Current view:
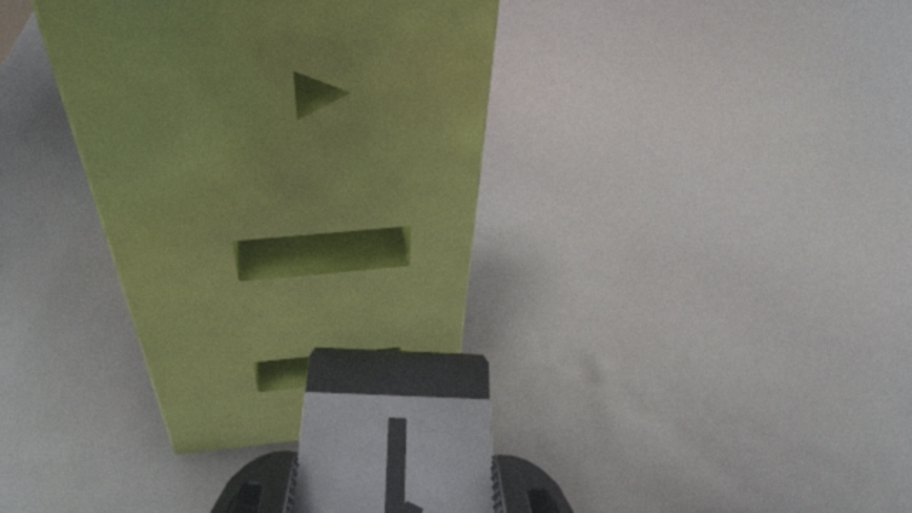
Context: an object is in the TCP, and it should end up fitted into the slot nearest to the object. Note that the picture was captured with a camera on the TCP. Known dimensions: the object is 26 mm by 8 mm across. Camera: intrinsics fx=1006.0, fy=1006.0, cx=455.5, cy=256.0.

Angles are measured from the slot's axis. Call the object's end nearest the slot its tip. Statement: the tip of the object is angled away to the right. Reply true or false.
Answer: true

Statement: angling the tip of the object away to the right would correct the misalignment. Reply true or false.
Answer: false

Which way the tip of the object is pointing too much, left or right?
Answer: It points too much to the right.

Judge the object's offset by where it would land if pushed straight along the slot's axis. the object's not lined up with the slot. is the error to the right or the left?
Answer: to the right

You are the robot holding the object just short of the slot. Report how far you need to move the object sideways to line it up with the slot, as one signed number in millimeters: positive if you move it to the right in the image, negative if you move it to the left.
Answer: -9.1 mm

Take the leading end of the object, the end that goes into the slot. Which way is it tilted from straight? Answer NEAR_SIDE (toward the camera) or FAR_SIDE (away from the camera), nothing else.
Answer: FAR_SIDE

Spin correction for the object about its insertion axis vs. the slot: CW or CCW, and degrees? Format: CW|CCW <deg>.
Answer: CCW 2.1

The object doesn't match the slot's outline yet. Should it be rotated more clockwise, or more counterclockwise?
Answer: It should be rotated more counterclockwise.
